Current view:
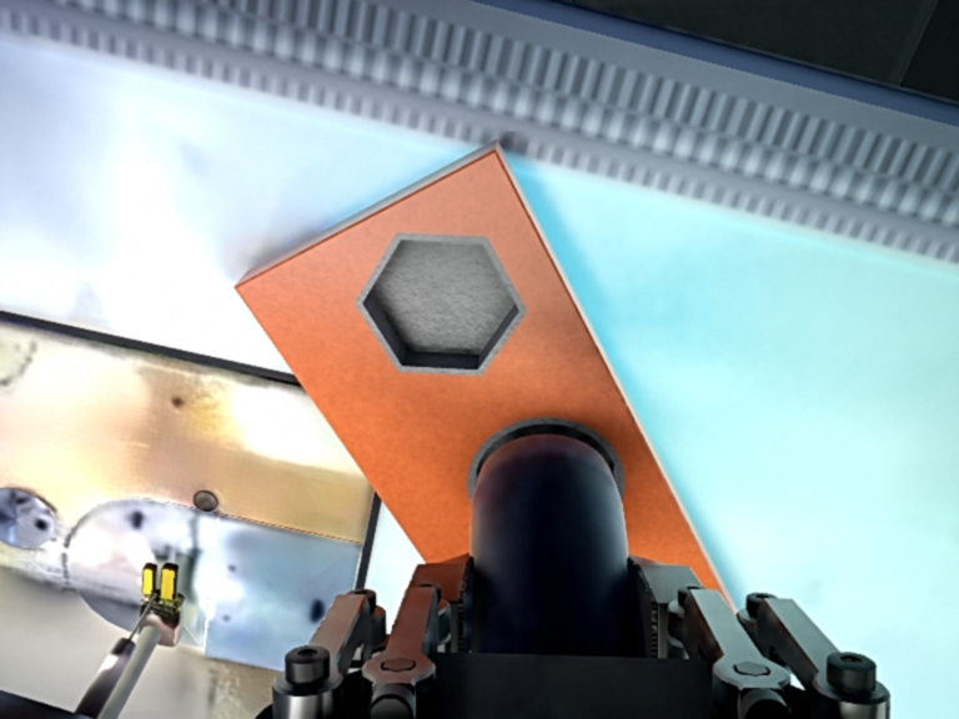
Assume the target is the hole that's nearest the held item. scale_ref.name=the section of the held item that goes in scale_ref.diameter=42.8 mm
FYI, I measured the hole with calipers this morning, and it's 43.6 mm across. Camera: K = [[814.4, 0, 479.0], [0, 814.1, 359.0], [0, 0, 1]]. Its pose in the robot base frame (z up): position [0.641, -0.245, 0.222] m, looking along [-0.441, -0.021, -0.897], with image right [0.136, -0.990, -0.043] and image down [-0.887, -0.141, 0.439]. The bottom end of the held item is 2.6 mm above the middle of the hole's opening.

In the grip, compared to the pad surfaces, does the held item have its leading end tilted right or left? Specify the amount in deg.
0°

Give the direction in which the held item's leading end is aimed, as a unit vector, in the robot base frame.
[0.15, 0.03, -0.99]

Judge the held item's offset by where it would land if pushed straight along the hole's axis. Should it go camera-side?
No.

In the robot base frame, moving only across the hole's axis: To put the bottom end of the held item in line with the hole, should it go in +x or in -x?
-x

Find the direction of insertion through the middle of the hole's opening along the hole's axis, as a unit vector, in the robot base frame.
[0.00, 0.00, -1.00]

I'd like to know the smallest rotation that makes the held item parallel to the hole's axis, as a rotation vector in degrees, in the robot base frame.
[-2, 8, 0]

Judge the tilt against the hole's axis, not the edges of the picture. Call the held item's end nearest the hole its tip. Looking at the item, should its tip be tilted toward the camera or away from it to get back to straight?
away

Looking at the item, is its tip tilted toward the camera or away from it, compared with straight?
toward
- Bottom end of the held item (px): (544, 482)
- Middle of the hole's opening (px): (545, 485)
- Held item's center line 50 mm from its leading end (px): (551, 619)
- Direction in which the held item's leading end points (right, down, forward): [0.03, -0.57, 0.82]
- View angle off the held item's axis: 43°
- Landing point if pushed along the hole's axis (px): (544, 477)
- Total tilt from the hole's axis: 9°
